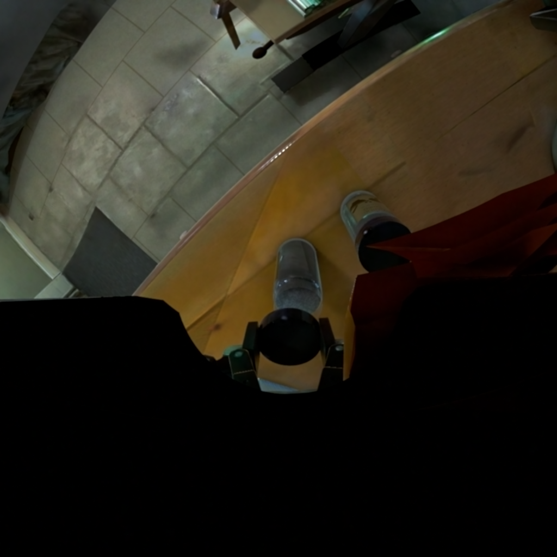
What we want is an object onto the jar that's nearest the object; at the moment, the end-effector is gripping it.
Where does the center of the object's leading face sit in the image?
[289, 332]
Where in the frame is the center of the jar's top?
[297, 301]
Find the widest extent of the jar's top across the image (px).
44 px
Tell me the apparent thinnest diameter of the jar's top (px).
35 px
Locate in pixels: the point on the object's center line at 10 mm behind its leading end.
[289, 341]
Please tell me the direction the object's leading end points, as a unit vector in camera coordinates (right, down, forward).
[0.05, -0.50, 0.87]
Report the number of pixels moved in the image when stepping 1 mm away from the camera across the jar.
1.0
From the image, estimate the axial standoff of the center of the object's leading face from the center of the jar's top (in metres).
0.0378 m
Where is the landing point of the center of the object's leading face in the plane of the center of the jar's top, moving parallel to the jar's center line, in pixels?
[290, 300]
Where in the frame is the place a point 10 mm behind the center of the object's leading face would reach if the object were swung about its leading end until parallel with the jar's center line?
[289, 342]
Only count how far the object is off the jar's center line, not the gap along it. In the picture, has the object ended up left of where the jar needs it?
Yes
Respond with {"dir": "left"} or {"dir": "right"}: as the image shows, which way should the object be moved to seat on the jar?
{"dir": "right"}
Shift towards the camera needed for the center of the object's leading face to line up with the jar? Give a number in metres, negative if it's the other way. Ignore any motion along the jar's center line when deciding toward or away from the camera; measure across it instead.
-0.0006
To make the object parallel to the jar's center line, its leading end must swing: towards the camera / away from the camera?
Towards
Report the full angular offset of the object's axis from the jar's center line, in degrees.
3°
